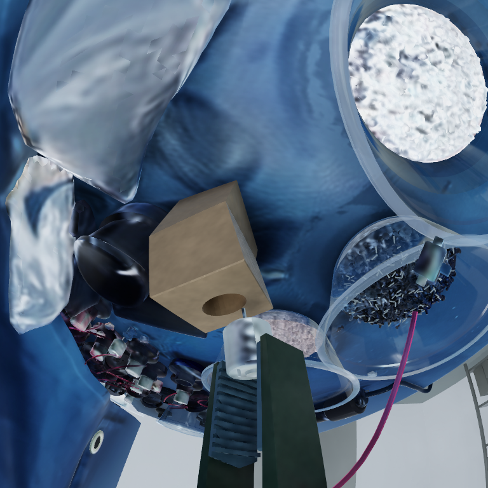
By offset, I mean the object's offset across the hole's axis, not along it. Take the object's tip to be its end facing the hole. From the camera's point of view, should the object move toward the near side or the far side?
Toward the far side.
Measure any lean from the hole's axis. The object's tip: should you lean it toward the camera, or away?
toward
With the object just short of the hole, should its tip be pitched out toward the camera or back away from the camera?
Out toward the camera
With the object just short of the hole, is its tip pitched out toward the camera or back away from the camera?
Back away from the camera
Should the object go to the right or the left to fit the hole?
It should go to the left.
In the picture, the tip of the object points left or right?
right
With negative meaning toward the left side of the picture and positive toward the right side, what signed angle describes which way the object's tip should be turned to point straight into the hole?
-6.3°
